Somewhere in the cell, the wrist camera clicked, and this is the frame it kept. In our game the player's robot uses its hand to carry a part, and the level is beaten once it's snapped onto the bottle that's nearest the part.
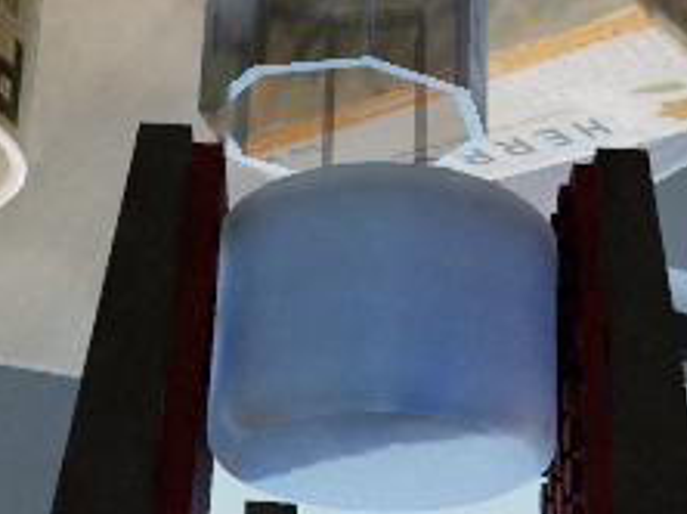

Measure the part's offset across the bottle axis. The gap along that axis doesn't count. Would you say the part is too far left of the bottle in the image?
No
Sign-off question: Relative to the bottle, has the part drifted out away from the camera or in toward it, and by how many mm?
Out away from the camera, 8.7 mm
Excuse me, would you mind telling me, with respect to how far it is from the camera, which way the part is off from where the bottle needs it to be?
Too far from the camera
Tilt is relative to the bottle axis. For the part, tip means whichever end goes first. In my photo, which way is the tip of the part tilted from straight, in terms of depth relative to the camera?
Away from the camera
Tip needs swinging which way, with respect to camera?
Toward the camera.
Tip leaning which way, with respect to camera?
Away from the camera.
